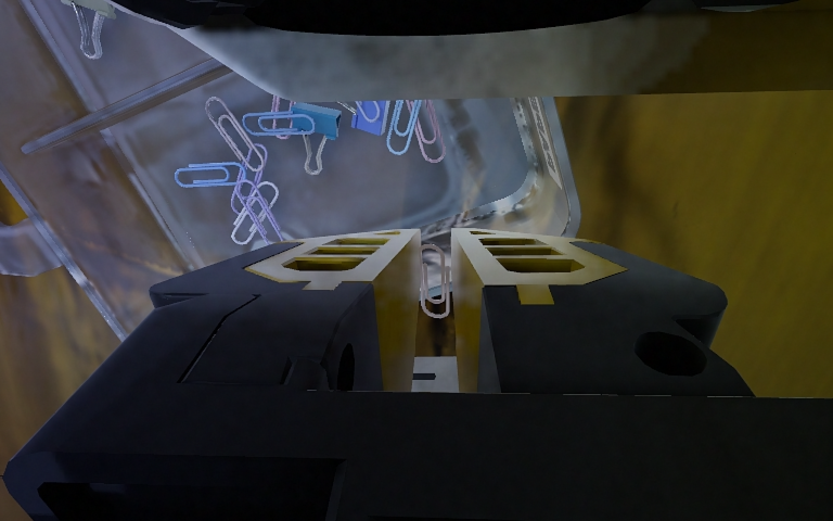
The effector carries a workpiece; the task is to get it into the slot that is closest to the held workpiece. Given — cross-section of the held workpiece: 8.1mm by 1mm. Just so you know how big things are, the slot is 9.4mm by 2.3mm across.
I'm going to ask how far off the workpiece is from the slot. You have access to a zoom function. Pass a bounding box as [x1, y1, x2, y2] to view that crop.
[340, 230, 540, 430]
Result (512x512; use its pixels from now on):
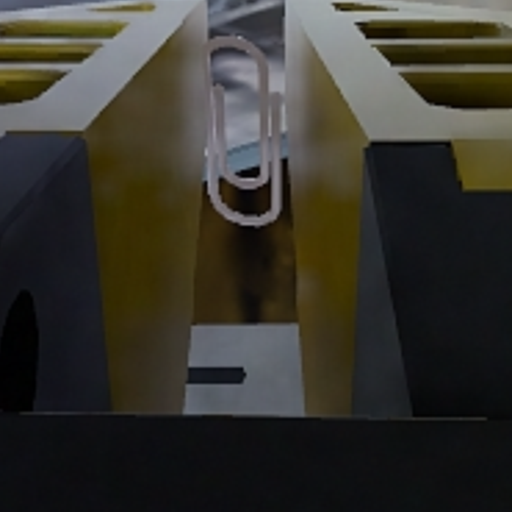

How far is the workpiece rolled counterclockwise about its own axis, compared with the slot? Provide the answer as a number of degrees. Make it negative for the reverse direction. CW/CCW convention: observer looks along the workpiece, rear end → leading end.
-12.8

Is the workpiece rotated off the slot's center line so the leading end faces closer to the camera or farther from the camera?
Farther

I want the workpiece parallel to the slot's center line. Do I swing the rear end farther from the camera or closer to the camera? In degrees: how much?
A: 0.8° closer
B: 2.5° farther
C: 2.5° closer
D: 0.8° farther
B

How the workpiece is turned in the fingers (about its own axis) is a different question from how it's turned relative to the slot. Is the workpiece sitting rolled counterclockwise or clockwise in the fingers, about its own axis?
Clockwise

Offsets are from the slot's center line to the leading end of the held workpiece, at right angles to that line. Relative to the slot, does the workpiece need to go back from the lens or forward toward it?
Forward toward the lens, 7.3 mm.

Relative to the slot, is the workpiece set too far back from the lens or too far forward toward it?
Too far back from the lens, 7.3 mm.

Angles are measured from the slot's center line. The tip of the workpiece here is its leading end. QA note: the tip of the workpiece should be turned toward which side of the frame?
Right

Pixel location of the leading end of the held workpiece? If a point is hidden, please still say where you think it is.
[245, 223]

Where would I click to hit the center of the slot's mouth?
[206, 375]

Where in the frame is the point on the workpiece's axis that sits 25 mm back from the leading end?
[240, 66]

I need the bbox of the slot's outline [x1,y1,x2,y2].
[166, 366, 246, 384]

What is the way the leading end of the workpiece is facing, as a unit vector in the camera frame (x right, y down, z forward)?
[0.05, 0.69, 0.72]

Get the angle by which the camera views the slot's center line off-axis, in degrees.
31.5°

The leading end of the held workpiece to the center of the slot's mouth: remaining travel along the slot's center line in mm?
17.0 mm

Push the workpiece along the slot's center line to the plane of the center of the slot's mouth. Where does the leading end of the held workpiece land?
[259, 310]
